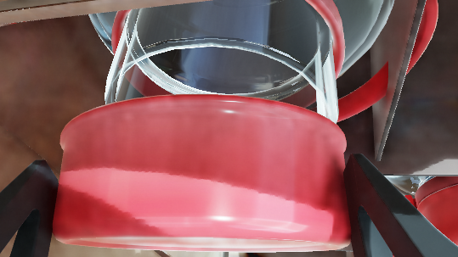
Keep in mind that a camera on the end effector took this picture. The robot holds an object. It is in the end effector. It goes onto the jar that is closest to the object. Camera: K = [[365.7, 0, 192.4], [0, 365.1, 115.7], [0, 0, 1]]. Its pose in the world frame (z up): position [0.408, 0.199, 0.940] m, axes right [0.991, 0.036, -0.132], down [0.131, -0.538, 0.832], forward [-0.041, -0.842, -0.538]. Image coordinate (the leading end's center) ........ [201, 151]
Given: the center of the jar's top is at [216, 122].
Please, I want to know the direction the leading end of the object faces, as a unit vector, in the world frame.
[-0.12, 0.18, -0.98]
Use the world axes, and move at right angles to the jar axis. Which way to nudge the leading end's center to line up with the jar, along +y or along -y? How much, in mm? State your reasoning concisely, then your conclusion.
Move right ≈ 4.7 mm, along [1.00, 0.01, 0.00]
Move farther from the camera ≈ 0.7 mm, along [0.01, -1.00, 0.00]
y: 4.7 × 0.01 + 0.7 × -1.0 = -0.7 mm
=> -y, 0.7 mm
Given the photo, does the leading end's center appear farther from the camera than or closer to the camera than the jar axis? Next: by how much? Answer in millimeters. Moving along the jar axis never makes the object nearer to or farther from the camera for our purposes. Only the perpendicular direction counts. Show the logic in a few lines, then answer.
Leading end at [201, 151], jar at [216, 122]
Gap along the axis ≈ 15.3 mm
Pushed straight on, it lands at [205, 120]
Its miss has a component of 0.9 px closer to the camera
Scale that way ≈ 1.23 px/mm
Offset = 0.9 / 1.23 = 0.7 mm
=> Closer, 0.7 mm
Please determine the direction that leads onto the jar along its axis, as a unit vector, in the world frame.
[0.00, 0.00, -1.00]
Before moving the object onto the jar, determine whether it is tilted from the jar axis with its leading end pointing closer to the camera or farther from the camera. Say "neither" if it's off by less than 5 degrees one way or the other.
Closer
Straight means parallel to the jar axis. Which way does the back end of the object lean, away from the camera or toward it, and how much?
Away from the camera, 11 degrees.
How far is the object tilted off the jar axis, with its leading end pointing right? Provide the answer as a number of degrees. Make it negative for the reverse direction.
-7
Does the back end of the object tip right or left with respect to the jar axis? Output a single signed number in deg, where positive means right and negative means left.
7
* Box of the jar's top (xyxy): [105, 41, 337, 170]
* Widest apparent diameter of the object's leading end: 284 px
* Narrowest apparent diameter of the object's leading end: 86 px
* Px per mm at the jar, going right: 2.3
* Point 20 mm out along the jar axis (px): [211, 163]
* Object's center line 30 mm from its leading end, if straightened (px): [191, 223]
